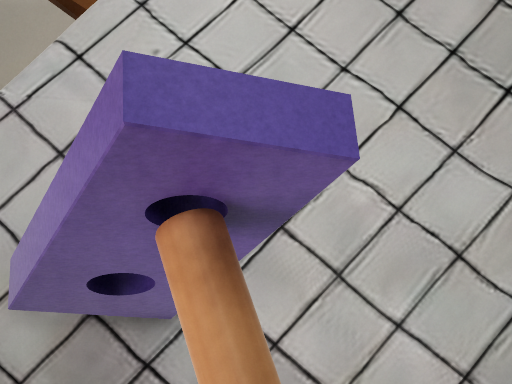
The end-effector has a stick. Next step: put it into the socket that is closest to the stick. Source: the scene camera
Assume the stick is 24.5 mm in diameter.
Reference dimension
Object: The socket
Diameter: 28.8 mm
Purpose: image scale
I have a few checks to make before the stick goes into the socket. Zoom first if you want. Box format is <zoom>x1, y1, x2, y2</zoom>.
<zoom>100, 114, 370, 384</zoom>
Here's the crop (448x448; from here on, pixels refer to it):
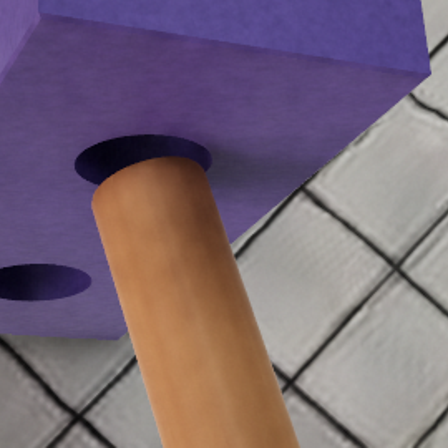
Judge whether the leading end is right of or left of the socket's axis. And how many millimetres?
right, 1 mm
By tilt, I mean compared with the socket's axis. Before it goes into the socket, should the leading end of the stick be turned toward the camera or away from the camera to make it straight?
toward
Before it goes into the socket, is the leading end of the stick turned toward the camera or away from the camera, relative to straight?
away
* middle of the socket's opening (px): [143, 163]
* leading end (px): [147, 186]
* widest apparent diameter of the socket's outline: 138 px
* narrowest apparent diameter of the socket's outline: 55 px
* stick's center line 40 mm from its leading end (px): [203, 360]
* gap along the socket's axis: 5 mm
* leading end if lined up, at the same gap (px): [144, 186]
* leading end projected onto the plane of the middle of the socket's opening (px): [146, 163]
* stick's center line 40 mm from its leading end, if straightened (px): [155, 374]
